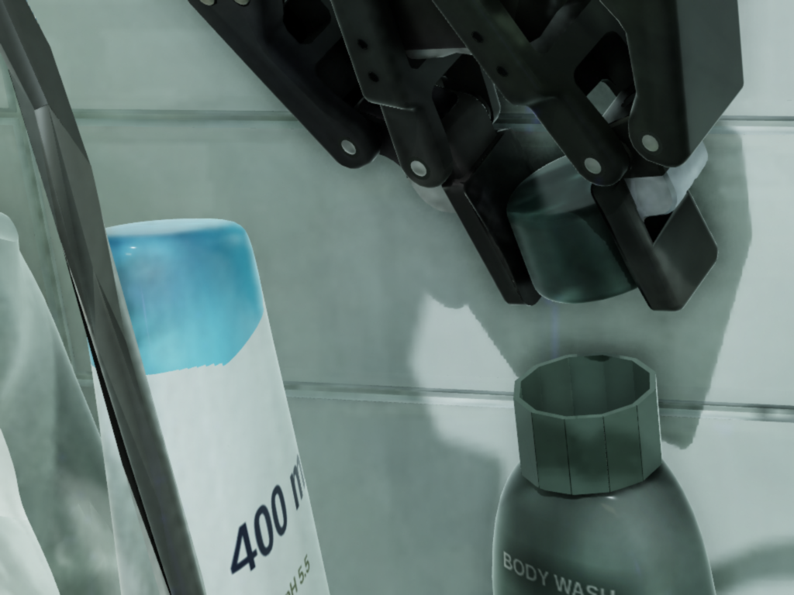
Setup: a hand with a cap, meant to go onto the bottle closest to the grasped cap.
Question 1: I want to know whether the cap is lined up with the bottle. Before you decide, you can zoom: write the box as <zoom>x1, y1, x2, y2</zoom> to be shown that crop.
<zoom>364, 110, 794, 540</zoom>
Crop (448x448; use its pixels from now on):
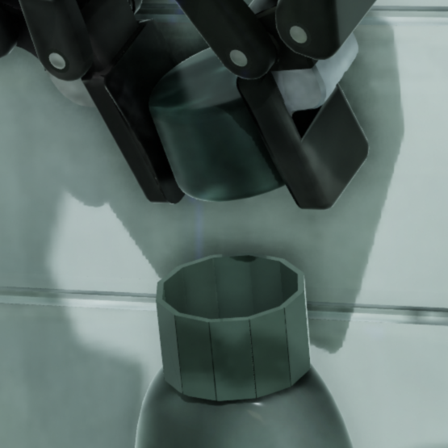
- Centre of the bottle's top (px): (229,286)
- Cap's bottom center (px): (259,162)
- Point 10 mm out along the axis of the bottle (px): (225,245)
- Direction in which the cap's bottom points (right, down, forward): [0.36, 0.84, 0.41]
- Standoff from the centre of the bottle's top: 21.7 mm
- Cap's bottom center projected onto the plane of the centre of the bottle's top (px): (267,251)
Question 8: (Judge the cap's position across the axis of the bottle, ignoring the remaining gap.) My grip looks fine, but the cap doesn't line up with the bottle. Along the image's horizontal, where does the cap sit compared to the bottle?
To the right of it.
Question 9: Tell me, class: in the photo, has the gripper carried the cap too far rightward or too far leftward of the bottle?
It has carried it too far rightward.
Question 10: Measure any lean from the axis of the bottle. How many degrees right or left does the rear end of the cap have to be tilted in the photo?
14° right.
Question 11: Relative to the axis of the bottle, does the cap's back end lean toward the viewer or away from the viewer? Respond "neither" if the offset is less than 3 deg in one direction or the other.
neither
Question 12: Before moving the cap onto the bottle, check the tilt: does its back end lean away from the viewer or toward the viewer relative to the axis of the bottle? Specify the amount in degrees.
Toward, 1 deg
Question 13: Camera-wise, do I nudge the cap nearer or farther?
nearer
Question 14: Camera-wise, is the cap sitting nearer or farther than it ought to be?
farther
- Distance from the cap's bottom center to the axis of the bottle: 17.9 mm
